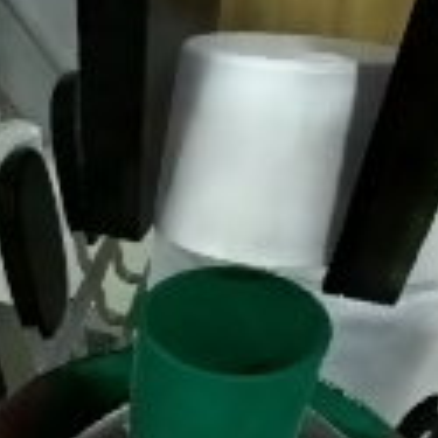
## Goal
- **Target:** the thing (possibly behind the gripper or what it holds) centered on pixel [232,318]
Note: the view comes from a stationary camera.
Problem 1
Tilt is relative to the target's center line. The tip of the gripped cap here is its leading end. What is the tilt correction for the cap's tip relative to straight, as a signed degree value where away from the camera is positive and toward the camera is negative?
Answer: +13°

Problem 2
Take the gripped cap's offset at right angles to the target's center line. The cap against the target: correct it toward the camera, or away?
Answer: toward the camera
